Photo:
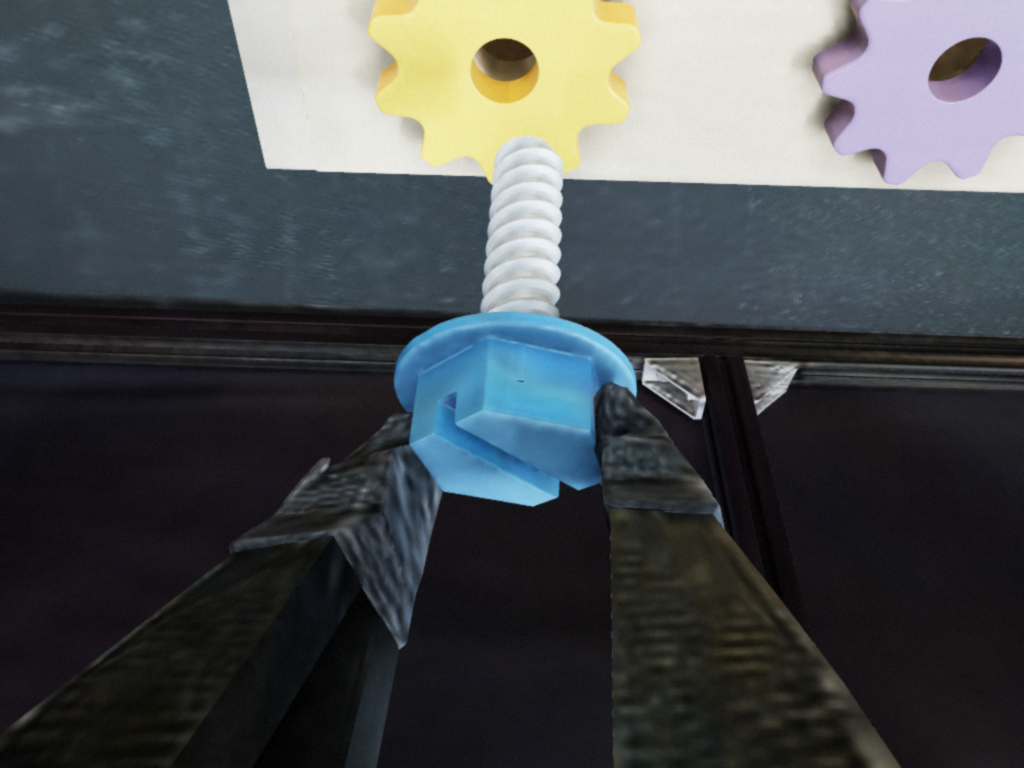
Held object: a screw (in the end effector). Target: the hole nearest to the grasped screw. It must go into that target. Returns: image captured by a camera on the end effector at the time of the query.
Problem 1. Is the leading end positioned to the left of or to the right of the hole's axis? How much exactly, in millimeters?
4.1 mm right
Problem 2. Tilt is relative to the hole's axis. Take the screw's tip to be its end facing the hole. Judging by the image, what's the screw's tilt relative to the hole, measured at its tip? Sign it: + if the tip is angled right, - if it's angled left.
2°
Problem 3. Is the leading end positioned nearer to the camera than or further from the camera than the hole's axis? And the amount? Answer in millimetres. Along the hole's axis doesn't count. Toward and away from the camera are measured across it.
1.1 mm further
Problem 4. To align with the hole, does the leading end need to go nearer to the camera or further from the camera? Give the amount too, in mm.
1.1 mm nearer
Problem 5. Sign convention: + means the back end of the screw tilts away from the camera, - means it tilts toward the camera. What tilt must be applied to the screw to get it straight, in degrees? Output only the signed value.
-9
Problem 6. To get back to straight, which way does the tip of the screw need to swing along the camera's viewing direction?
Away from the camera
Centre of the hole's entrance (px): [504, 72]
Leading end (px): [525, 160]
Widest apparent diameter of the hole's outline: 68 px
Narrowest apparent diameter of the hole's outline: 64 px
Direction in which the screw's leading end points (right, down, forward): [0.05, -0.84, 0.54]
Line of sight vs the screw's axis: 42°
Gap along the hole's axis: 28.9 mm
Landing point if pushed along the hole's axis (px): [525, 77]
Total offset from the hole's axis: 4.3 mm
